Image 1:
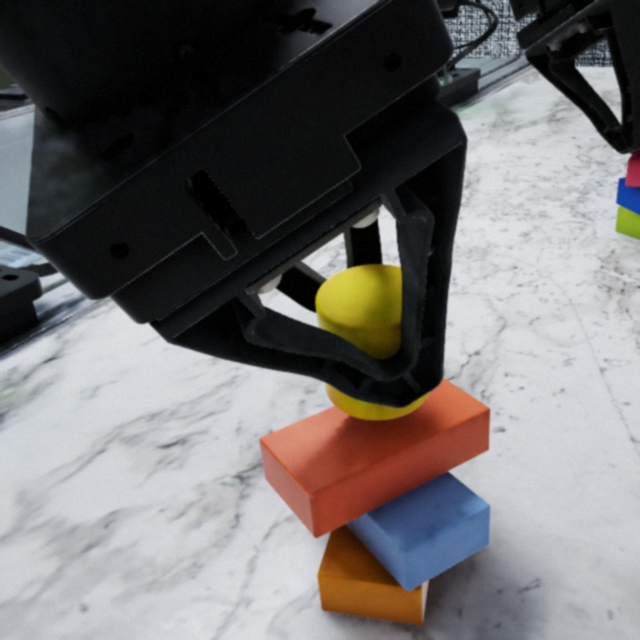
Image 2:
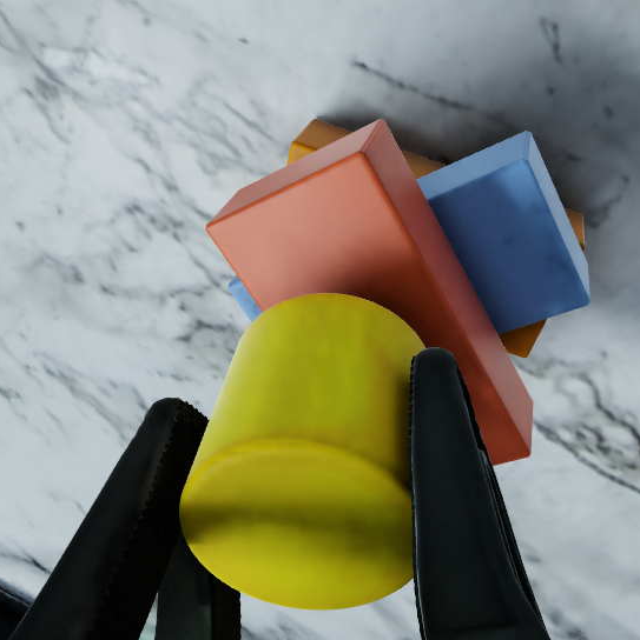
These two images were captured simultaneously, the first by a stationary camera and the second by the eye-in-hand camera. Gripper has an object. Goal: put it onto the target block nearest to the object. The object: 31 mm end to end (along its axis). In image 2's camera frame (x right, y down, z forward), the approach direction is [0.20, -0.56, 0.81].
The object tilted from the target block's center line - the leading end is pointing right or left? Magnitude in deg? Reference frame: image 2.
8 deg left
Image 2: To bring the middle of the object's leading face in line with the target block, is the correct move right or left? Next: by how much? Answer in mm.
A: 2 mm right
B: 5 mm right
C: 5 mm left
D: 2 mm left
B
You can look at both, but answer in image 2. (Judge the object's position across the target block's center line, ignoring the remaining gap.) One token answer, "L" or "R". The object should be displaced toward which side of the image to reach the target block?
R
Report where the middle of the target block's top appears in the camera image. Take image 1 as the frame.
(375, 422)
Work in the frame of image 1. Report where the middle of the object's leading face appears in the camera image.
(378, 384)
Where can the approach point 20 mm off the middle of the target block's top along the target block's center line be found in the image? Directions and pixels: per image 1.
(371, 362)
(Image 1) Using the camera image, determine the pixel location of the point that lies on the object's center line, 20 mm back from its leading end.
(375, 327)
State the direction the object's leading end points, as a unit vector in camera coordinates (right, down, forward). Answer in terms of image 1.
[0.09, 0.80, 0.59]
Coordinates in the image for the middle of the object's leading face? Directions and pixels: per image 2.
(334, 374)
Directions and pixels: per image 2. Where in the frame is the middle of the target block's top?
(376, 349)
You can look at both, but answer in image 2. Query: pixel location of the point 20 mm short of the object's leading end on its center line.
(317, 469)
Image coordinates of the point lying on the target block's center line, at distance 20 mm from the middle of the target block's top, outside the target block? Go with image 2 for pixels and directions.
(346, 430)
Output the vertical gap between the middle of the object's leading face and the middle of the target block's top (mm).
10
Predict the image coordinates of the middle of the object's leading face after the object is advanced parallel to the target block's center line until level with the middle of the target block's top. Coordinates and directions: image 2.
(349, 337)
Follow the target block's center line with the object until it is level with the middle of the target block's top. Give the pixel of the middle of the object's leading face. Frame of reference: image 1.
(379, 413)
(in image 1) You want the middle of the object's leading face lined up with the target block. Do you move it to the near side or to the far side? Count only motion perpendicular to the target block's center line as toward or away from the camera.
near side
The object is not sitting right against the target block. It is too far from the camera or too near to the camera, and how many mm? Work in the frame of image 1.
Too far from the camera, by 4 mm.
